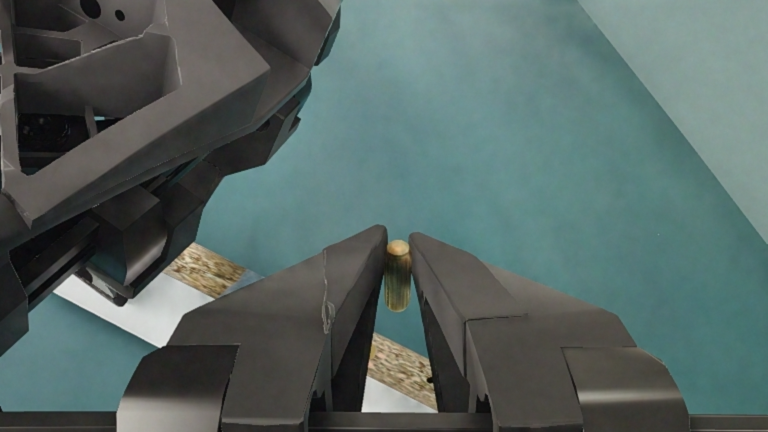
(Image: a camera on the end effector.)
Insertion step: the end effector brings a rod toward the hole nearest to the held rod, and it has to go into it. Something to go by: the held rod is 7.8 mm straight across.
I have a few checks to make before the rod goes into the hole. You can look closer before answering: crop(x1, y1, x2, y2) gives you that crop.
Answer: crop(300, 200, 490, 390)
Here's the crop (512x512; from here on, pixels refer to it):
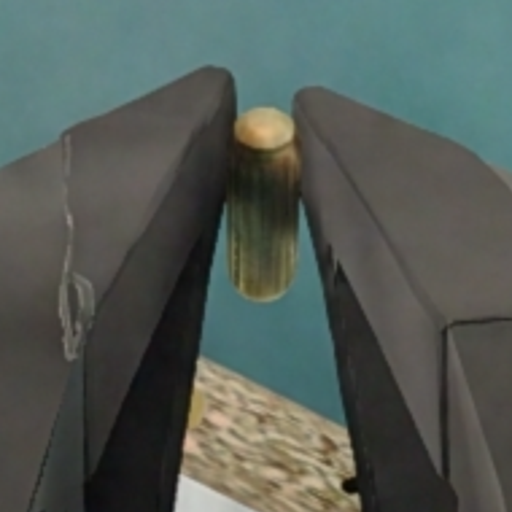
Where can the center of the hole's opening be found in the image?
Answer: (170, 403)
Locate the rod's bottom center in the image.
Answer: (261, 281)
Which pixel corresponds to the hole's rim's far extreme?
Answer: (181, 375)
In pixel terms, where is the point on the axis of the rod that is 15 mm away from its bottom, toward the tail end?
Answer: (263, 191)
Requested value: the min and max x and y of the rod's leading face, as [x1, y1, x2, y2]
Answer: [229, 256, 293, 307]
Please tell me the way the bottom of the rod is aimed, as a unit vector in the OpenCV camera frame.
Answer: [0.01, 0.74, 0.68]
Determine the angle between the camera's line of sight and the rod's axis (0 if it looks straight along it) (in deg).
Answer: 38.7°
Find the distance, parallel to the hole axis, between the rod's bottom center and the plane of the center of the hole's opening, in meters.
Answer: 0.0200 m
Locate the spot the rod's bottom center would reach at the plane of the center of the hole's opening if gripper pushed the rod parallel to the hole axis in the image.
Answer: (225, 374)
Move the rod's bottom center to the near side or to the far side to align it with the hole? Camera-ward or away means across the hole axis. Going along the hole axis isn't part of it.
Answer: near side
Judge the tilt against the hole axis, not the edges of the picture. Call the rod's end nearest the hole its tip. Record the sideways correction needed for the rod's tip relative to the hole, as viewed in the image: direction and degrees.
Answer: Left, 12.8°
